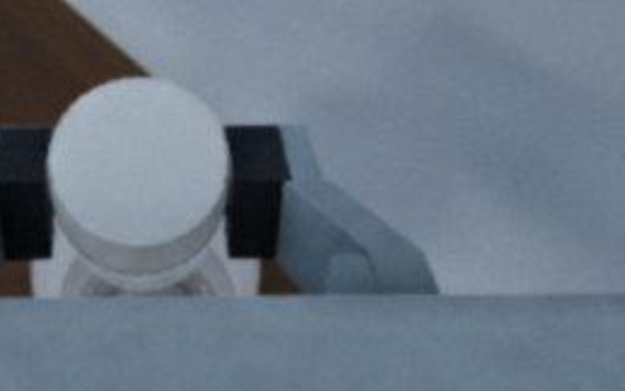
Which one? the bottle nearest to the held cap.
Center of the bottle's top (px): (141, 210)
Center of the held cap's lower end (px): (139, 191)
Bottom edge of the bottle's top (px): (142, 289)
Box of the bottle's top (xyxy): [65, 139, 217, 288]
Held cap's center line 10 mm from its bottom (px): (138, 173)
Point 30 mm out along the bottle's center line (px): (139, 167)
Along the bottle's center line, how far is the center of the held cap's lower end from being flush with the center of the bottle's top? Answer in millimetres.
Hard to tell from nearly end-on: probably 18 to 37 mm. A look from the side would settle it.
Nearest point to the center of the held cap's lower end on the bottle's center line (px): (139, 168)
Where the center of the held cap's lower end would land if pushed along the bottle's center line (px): (141, 230)
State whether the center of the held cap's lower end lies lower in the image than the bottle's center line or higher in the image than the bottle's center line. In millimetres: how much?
4.4 mm lower
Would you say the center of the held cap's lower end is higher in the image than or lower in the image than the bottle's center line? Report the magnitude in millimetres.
4.4 mm lower
